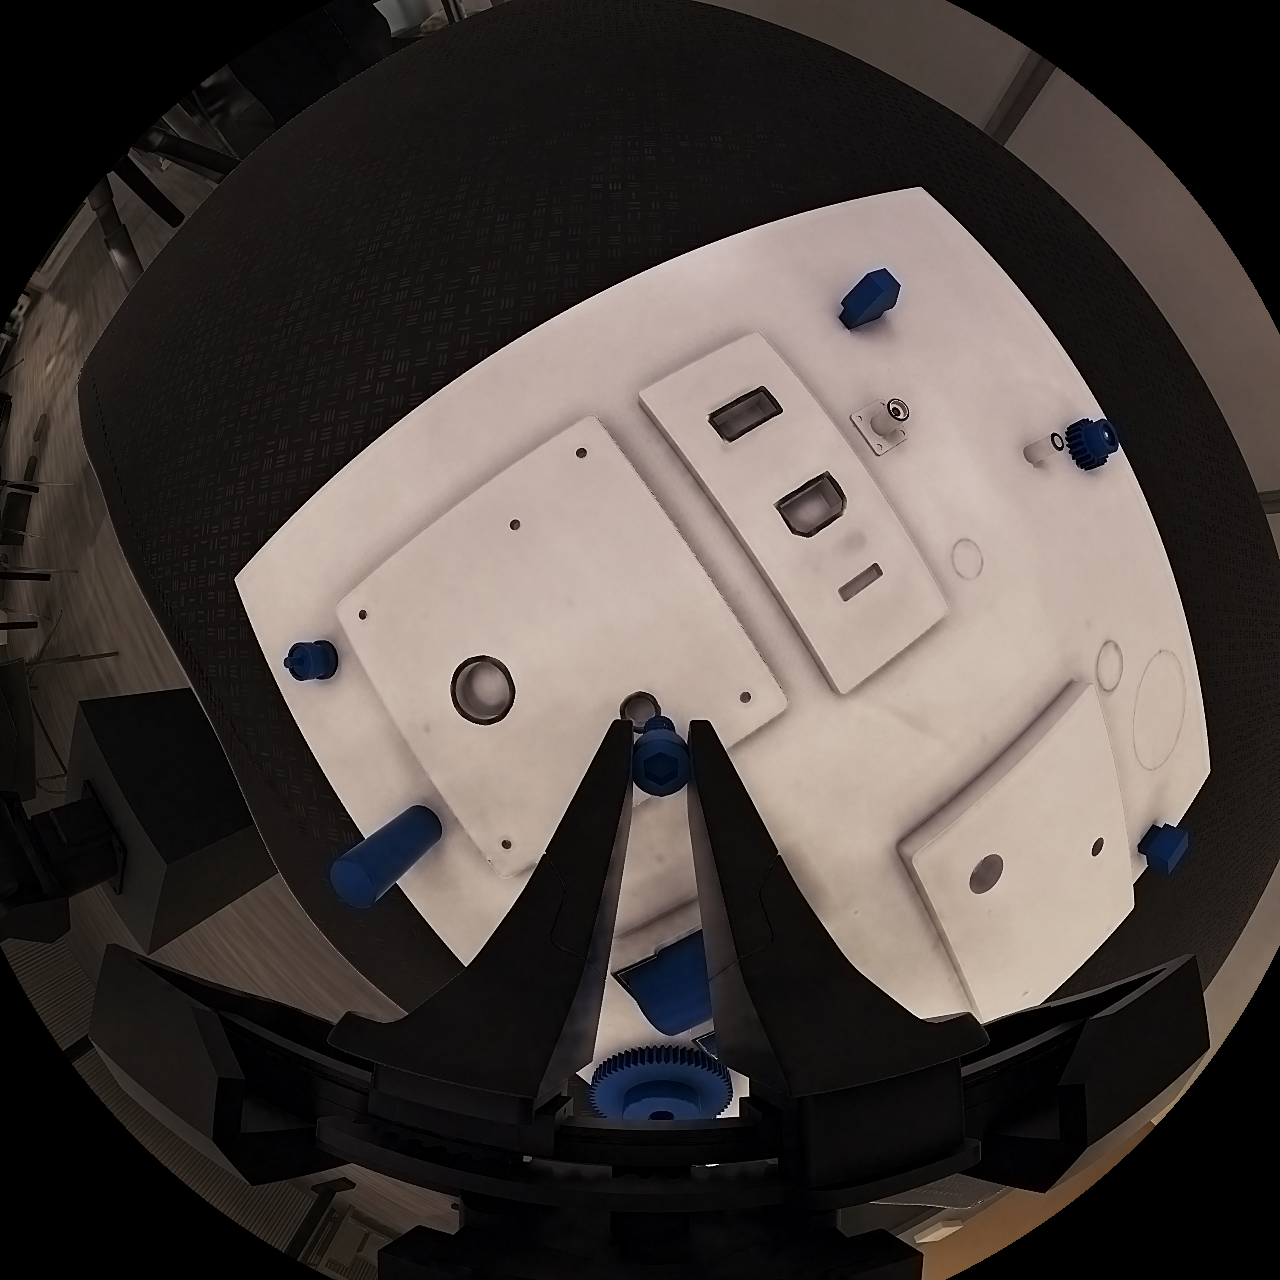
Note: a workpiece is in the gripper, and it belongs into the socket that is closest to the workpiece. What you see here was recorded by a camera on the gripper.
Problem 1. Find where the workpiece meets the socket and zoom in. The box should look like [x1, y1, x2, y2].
[590, 680, 710, 800]
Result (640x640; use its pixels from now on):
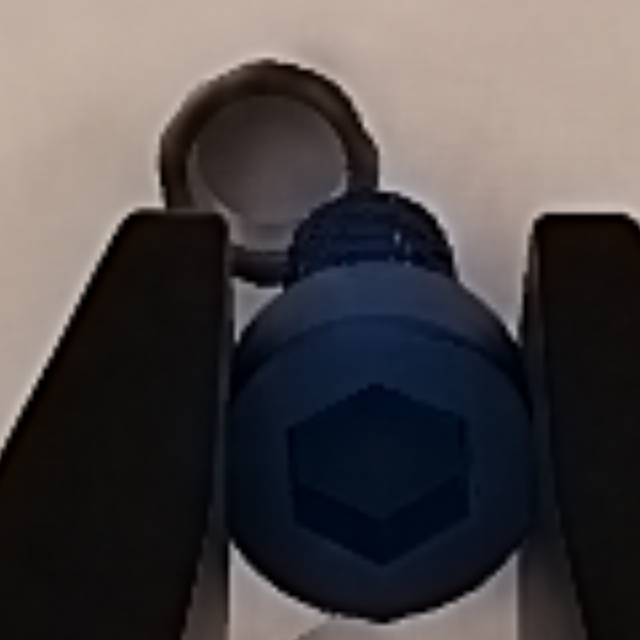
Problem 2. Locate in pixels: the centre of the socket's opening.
(267, 174)
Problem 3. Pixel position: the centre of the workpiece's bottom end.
(369, 267)
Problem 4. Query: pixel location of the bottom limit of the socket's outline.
(267, 254)
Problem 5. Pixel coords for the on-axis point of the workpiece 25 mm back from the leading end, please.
(377, 449)
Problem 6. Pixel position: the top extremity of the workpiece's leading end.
(369, 185)
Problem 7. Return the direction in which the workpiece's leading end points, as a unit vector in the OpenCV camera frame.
[0.03, -0.11, 0.99]
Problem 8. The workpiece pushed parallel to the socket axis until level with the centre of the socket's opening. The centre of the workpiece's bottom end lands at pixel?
(365, 202)
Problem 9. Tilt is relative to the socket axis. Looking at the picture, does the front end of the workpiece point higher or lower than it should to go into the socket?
higher
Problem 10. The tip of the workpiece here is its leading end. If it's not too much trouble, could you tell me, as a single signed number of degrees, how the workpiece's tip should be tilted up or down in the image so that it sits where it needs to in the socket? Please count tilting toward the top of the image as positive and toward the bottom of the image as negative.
-5°
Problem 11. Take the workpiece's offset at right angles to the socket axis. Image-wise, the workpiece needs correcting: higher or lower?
Higher
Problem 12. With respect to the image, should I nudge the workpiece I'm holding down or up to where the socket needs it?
up
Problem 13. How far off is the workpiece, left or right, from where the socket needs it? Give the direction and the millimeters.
5.4 mm right
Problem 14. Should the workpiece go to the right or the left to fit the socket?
It should go to the left.
